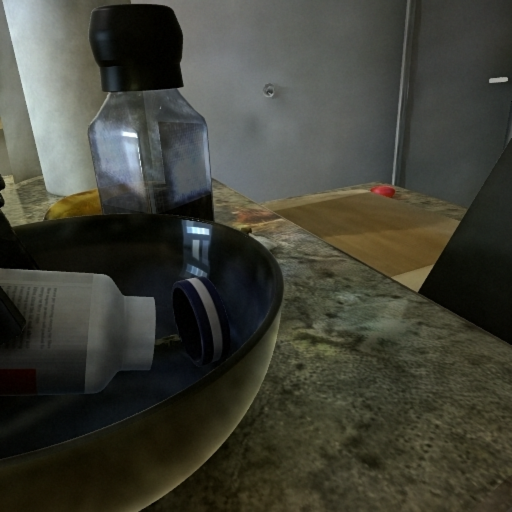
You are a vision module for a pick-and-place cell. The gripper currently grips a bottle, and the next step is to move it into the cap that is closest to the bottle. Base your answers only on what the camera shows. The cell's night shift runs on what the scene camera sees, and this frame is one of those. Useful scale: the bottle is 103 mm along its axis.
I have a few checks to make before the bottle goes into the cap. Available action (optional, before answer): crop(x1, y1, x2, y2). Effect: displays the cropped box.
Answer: crop(0, 222, 290, 512)
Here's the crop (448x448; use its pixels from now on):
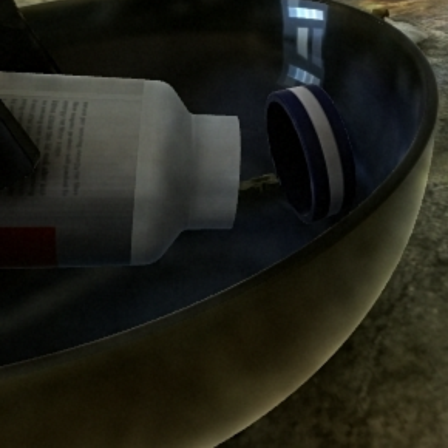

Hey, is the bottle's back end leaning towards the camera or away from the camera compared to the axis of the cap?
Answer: Away

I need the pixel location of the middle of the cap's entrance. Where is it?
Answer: [288, 158]

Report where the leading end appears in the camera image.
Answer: [233, 171]

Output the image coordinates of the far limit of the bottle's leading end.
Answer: [227, 174]

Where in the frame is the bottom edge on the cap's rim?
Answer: [305, 216]

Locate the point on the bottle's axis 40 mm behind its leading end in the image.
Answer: [80, 169]

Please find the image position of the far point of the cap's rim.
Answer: [274, 162]

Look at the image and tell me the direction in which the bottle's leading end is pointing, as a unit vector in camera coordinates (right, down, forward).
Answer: [0.94, 0.07, 0.32]

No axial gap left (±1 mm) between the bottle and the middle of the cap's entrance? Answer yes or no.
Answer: No

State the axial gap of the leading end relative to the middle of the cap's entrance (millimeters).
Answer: 15.9 mm

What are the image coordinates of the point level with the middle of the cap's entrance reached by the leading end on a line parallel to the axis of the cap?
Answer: [285, 155]
